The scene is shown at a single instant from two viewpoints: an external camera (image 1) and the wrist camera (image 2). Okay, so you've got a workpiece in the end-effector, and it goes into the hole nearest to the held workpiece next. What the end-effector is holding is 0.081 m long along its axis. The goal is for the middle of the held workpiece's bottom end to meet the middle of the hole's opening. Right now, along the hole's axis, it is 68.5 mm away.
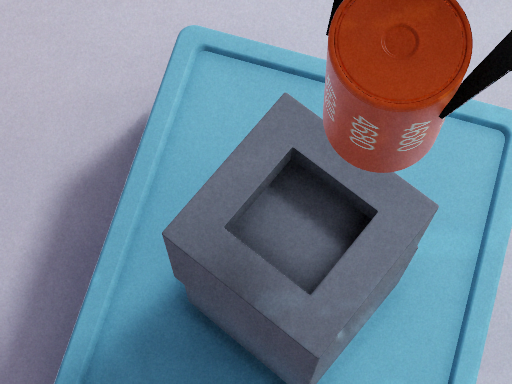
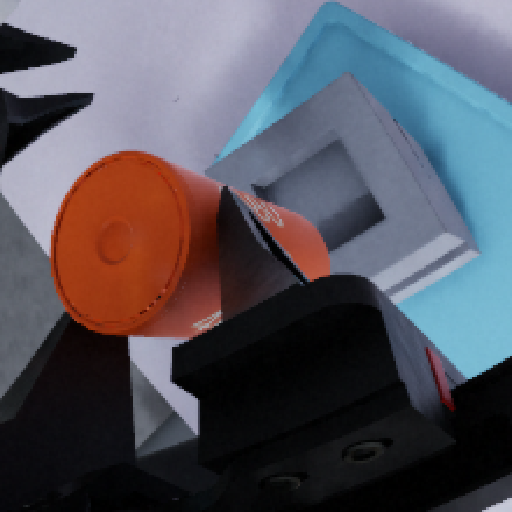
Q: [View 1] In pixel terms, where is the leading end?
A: (381, 116)
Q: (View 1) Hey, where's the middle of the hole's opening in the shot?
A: (301, 219)
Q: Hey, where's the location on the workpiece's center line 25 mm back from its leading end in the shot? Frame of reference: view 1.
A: (386, 96)
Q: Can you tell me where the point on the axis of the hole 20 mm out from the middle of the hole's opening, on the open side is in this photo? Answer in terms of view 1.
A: (303, 205)
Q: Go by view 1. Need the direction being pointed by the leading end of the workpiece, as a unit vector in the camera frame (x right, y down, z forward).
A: [0.04, 0.23, 0.97]
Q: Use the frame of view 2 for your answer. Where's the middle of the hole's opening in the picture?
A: (314, 200)
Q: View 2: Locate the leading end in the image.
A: (269, 274)
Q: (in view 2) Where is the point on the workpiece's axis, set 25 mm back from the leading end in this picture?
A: (232, 267)
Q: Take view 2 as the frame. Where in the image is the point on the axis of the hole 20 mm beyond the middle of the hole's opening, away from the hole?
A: (298, 194)
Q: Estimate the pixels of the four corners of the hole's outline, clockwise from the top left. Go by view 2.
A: (249, 183), (333, 126), (386, 218), (293, 274)
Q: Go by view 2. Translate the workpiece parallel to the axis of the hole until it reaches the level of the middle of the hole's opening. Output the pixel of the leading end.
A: (331, 275)
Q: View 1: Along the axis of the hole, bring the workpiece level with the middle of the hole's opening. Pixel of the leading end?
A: (363, 174)
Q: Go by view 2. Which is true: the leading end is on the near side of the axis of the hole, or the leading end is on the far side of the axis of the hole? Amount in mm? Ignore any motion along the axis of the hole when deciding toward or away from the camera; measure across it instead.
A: Near side, 16 mm
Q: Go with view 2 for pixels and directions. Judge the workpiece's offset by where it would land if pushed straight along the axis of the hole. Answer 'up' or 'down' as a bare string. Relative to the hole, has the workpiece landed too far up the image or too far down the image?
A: down
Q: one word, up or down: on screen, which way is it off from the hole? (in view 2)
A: down
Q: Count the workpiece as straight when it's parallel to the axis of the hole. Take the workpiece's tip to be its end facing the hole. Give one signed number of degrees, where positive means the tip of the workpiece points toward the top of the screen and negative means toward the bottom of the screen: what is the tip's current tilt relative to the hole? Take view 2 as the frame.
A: -3.5
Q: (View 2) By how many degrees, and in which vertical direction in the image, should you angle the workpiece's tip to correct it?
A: 3.5° up
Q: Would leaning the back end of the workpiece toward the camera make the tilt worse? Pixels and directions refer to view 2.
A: No
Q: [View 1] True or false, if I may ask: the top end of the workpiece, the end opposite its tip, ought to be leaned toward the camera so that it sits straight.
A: False
